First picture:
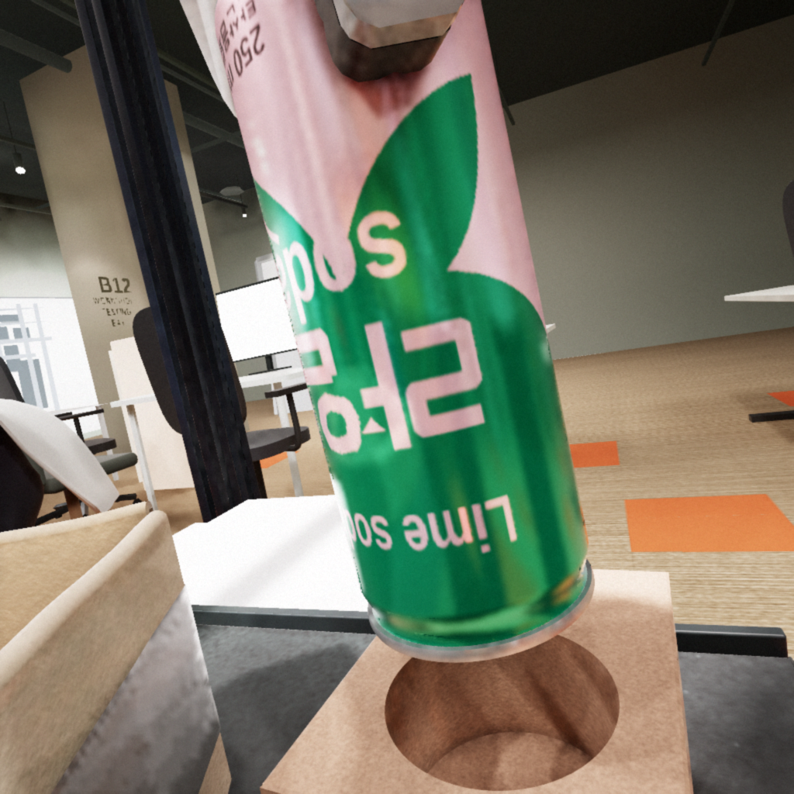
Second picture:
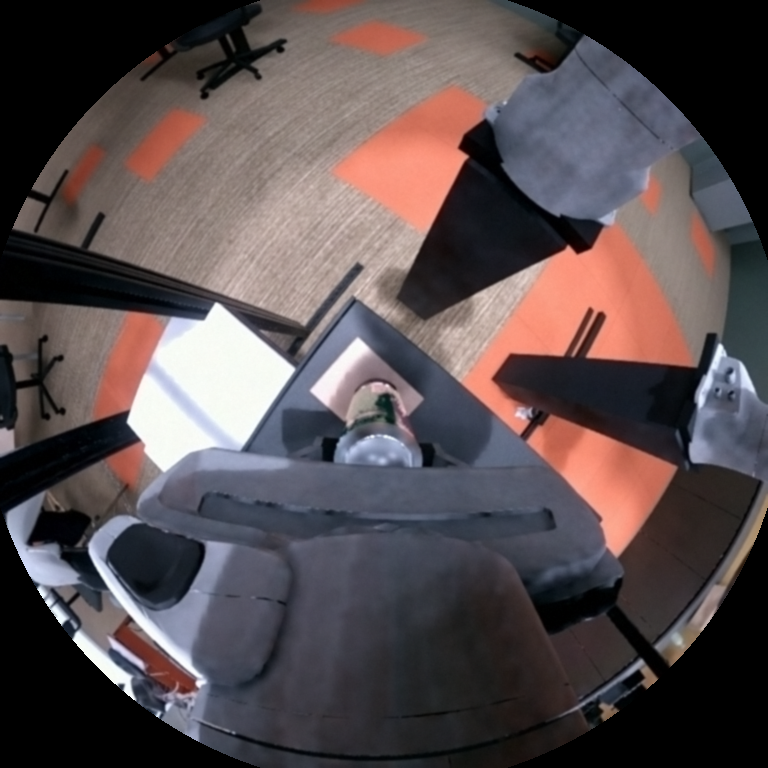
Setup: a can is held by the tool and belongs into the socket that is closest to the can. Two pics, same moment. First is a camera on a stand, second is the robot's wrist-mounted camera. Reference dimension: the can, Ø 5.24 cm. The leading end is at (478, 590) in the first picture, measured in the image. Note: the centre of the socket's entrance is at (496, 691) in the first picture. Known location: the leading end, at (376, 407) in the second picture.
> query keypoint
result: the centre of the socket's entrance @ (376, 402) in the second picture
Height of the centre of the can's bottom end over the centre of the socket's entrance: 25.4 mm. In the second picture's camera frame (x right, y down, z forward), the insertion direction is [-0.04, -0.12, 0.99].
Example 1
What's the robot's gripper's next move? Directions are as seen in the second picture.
Tilt the can's tail end 4° up in the image, pivoting on its leading end. Shift the can 1 mm right. Then guide it straight in.
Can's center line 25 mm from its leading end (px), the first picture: (454, 488)
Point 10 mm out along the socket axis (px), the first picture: (490, 652)
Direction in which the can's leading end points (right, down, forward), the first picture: [0.23, 0.97, 0.12]
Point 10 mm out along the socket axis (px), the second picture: (376, 403)
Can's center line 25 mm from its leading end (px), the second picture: (376, 414)
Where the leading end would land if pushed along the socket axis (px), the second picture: (376, 402)
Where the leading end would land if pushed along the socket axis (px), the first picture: (494, 690)
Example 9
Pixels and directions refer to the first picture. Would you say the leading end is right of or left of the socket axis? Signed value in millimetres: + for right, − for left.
-1
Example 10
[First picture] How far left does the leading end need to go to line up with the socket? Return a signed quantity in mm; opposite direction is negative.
-1
